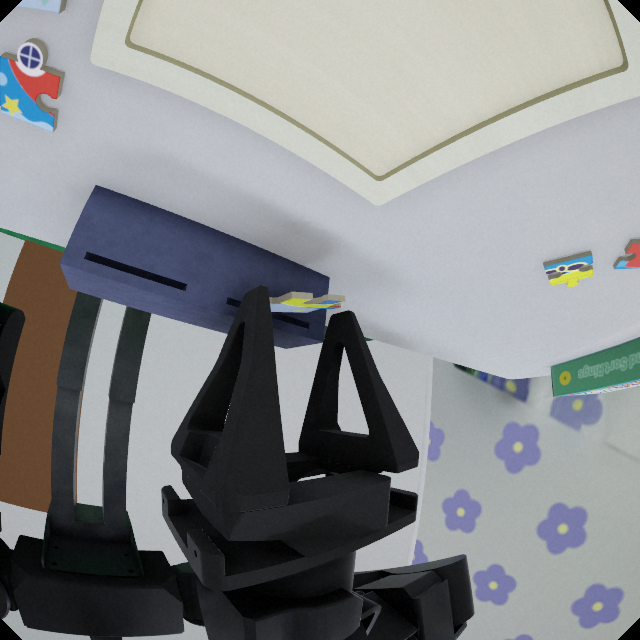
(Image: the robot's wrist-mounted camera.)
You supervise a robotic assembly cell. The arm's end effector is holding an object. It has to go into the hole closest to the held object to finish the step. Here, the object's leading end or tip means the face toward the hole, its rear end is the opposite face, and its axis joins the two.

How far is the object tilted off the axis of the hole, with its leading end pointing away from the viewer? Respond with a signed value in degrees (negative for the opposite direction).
0
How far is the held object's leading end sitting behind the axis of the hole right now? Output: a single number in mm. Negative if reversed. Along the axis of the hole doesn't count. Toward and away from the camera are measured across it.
4
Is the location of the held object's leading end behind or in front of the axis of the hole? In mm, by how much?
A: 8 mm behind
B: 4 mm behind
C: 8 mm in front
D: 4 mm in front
B
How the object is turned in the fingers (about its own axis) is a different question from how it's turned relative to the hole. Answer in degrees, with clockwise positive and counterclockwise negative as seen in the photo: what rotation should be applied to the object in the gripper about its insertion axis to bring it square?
+11°
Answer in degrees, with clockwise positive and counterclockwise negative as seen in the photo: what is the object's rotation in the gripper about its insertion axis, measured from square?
-11°
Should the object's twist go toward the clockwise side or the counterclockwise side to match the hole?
clockwise
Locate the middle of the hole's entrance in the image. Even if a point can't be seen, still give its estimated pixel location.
[270, 314]
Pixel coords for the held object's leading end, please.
[283, 309]
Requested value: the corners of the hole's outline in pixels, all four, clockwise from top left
[227, 297], [309, 323], [308, 329], [226, 303]
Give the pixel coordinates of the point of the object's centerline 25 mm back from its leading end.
[315, 298]
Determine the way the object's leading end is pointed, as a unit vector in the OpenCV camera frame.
[-0.64, 0.16, 0.75]
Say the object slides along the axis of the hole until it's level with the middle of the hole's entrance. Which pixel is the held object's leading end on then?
[276, 312]
